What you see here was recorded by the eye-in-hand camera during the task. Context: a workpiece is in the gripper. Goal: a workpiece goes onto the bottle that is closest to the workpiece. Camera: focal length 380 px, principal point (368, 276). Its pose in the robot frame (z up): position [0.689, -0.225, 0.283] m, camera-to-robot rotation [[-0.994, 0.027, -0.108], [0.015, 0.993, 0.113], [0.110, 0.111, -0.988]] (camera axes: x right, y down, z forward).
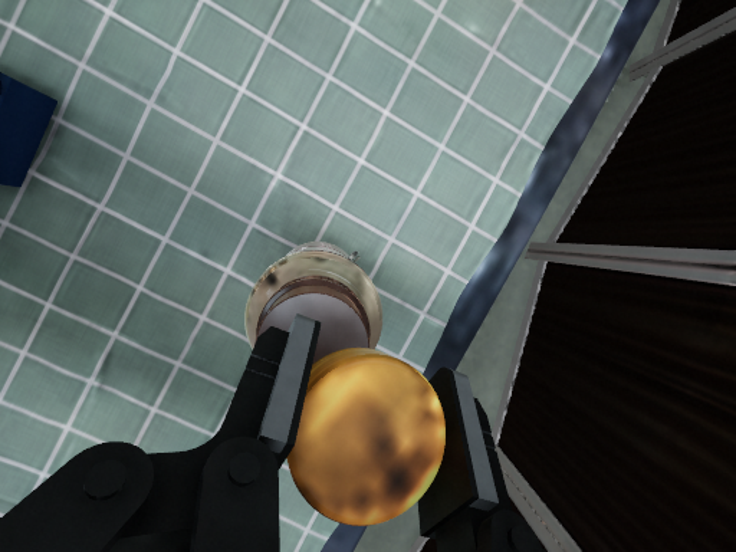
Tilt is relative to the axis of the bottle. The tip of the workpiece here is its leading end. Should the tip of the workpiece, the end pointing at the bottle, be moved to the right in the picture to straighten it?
Yes
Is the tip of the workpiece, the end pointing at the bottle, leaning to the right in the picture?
No
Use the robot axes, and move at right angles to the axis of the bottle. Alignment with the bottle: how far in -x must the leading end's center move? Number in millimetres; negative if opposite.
-11.5
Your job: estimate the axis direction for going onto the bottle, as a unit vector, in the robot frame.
[0.00, 0.00, -1.00]
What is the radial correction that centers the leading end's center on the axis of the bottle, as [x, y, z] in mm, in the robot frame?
[11.5, -16.7, 0.0]
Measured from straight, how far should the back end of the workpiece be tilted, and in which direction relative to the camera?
11°, away from the camera
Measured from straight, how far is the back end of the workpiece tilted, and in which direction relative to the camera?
11°, toward the camera
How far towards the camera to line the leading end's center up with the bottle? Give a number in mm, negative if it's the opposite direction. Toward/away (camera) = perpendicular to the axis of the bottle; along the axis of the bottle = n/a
17.0
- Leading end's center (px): (355, 420)
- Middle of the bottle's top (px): (313, 348)
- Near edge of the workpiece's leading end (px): (349, 347)
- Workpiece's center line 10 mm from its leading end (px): (365, 431)
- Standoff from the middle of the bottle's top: 13.5 mm
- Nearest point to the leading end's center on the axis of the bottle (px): (311, 363)
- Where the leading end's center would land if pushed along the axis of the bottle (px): (352, 399)
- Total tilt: 15 deg
